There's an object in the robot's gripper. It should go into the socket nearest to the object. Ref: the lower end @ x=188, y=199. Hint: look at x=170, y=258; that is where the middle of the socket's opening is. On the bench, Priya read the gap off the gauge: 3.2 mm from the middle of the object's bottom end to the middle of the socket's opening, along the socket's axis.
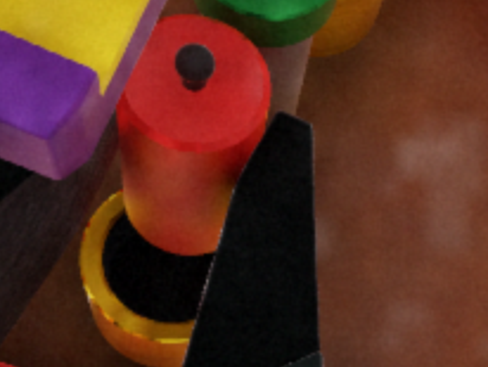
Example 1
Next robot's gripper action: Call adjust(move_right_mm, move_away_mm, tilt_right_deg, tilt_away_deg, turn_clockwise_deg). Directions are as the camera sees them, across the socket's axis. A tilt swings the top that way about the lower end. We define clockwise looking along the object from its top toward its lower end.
adjust(-2.0, -6.3, -1, -3, 0)
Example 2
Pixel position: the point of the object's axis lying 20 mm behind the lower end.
x=191, y=131
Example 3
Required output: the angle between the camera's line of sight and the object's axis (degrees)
20.4
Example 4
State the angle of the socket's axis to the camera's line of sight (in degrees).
14.8
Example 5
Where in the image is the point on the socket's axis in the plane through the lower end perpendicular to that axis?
x=170, y=251
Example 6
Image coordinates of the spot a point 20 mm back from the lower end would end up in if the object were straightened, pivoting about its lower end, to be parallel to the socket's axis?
x=189, y=140
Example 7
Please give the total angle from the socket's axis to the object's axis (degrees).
3.1
